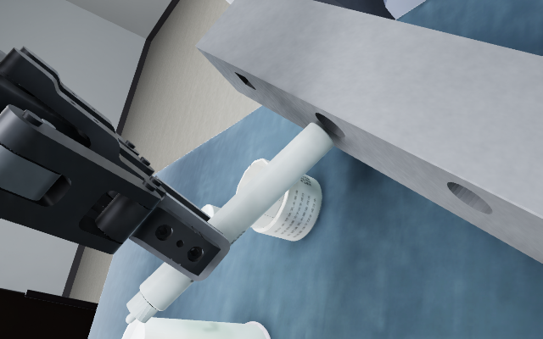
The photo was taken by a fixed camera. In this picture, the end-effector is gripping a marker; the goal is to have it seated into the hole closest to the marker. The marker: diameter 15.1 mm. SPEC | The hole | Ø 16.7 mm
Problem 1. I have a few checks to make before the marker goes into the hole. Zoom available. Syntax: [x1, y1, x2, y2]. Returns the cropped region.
[230, 70, 410, 250]
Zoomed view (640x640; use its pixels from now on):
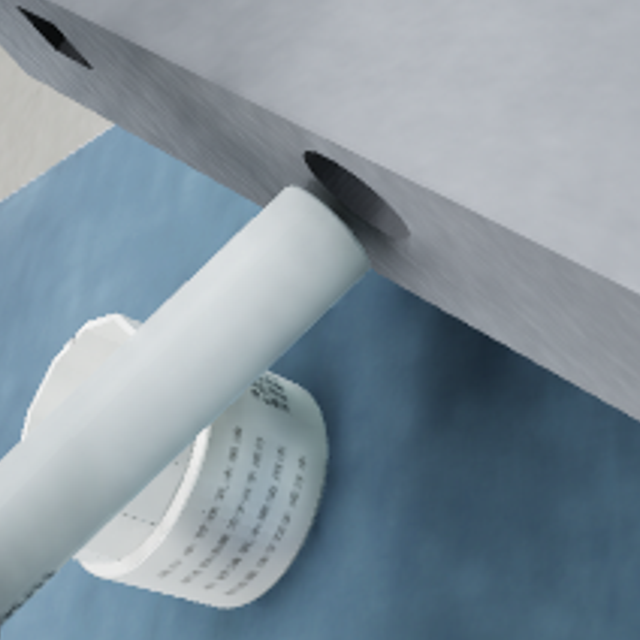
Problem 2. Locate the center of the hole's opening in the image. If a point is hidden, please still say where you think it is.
[356, 195]
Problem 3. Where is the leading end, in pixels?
[330, 226]
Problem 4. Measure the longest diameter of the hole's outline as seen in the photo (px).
136
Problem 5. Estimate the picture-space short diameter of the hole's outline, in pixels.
30
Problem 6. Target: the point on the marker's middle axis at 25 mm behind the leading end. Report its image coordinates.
[191, 359]
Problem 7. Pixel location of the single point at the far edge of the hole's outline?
[347, 206]
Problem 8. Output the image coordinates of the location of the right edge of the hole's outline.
[409, 239]
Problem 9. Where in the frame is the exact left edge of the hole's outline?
[303, 152]
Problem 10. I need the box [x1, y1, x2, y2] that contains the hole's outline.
[302, 150, 410, 239]
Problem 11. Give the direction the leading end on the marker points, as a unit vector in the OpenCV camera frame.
[0.72, -0.69, 0.10]
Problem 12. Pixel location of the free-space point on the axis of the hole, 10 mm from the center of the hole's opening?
[305, 258]
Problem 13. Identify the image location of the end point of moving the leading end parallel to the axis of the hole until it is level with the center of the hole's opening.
[344, 209]
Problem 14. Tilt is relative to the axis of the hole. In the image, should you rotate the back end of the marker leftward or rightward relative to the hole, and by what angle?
Rightward, 7°
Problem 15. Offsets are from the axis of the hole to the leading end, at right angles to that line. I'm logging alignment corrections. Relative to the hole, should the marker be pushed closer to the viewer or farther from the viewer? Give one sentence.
It should be pushed closer to the viewer.
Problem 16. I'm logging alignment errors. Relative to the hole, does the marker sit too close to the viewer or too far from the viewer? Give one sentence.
It sits too far from the viewer.
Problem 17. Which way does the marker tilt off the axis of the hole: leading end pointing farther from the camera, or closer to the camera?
farther
